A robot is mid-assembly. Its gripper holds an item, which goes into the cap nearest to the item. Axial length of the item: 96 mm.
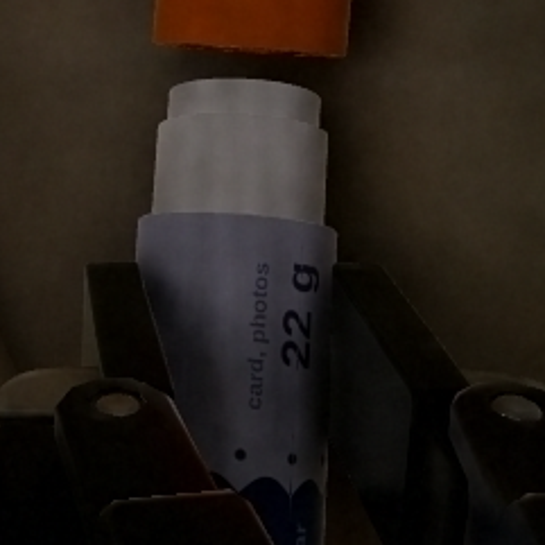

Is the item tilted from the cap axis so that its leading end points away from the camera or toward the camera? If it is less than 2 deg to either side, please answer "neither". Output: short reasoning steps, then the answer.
If it were straight, the item would be seen about 91° from end-on
It's seen about 77° from end-on
Its back end leans 91 - 77 = 14° toward the camera, so its leading end points away from the camera
So: Away
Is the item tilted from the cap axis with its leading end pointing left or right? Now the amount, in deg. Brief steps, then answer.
Leading end at (244, 97)
50 mm back along its center line: (222, 466)
If it were straight, that would be at (214, 449)
The difference has a component of 8.9 px right
At about 7.47 px/mm, that's 8.9 / 7.47 = 1.2 mm
Its back end leans asin(1.2 / 50) = 1° that way, so its leading end points left
So: Left, 1 deg
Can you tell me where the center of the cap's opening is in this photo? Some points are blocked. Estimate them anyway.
(247, 50)
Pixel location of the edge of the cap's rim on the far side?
(247, 51)
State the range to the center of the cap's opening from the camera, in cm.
18.0 cm
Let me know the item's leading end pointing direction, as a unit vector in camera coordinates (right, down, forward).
[0.09, -0.98, 0.19]
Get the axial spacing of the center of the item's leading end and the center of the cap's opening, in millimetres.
6.6 mm
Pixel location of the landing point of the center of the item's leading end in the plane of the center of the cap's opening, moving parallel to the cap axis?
(247, 49)
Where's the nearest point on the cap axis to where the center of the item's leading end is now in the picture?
(243, 96)
